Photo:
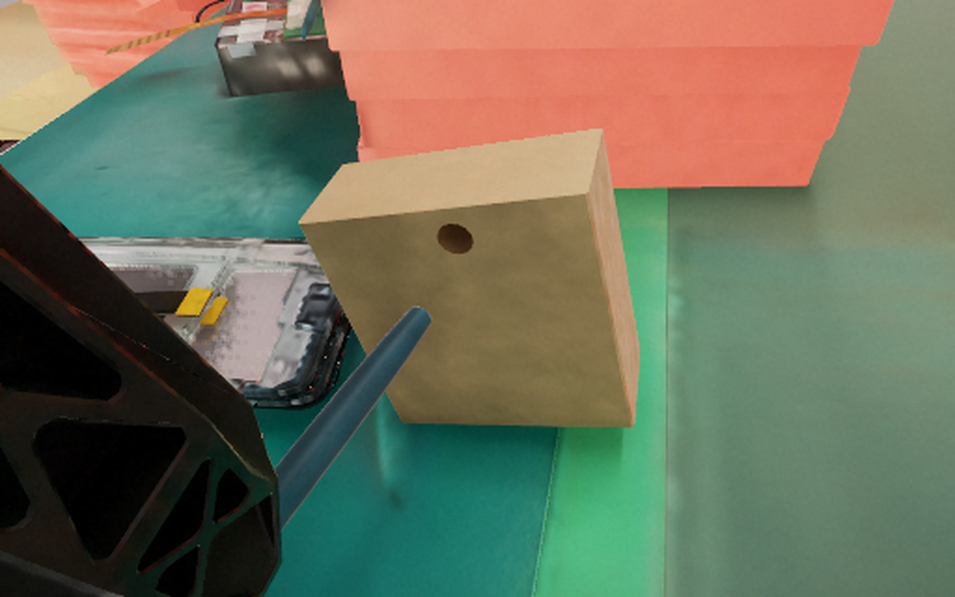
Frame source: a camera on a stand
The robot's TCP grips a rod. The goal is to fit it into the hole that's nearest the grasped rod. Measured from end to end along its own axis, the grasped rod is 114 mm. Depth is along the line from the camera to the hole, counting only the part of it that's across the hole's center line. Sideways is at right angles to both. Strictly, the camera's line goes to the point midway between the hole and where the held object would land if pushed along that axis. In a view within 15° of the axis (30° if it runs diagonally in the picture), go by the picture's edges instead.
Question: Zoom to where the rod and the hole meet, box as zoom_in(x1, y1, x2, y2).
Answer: zoom_in(290, 160, 550, 420)
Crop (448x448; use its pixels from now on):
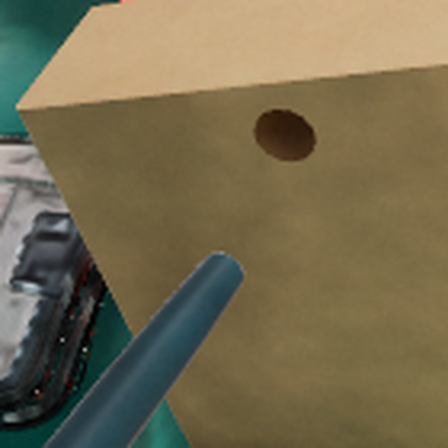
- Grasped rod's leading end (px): (228,264)
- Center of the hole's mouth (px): (284,136)
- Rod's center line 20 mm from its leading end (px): (132,388)
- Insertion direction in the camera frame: [0.24, -0.65, 0.72]
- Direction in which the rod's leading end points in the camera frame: [0.45, -0.63, 0.64]
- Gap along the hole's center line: 25.0 mm
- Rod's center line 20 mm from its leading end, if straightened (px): (169,395)
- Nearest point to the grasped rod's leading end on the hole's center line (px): (227,263)
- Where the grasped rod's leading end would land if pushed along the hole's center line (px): (286,137)

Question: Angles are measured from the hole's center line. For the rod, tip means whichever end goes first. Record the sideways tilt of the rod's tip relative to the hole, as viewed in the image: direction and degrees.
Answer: Right, 11°

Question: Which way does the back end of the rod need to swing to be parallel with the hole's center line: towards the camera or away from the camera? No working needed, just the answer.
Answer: Towards

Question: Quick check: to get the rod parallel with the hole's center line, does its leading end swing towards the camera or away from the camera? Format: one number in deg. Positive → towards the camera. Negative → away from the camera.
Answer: -6
